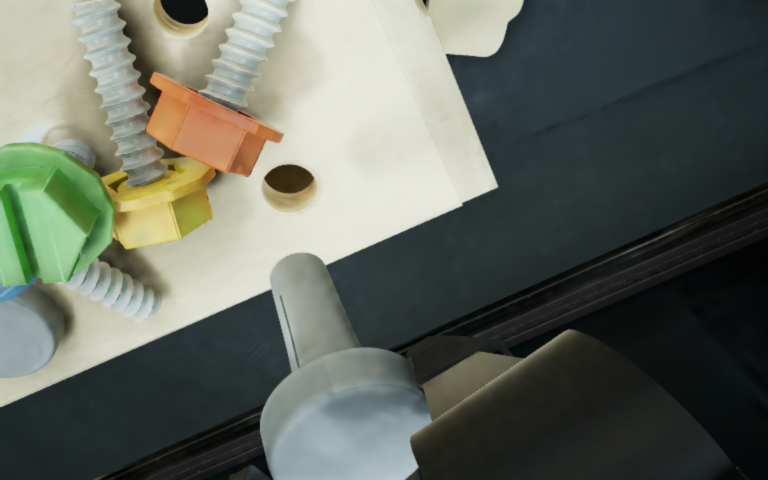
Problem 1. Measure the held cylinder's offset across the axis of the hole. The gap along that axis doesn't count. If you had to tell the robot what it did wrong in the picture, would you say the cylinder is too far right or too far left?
I'd say it's too far right.

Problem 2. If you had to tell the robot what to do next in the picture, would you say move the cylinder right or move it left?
I'd say move it left.

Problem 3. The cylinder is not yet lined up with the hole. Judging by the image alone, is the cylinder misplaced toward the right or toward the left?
Toward the right

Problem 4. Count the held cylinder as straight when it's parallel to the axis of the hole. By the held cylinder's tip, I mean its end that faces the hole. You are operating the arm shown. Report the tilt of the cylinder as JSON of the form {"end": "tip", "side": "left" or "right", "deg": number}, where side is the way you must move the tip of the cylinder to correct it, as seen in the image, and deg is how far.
{"end": "tip", "side": "right", "deg": 10.1}

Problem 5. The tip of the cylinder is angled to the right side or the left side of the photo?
It is angled to the left side.
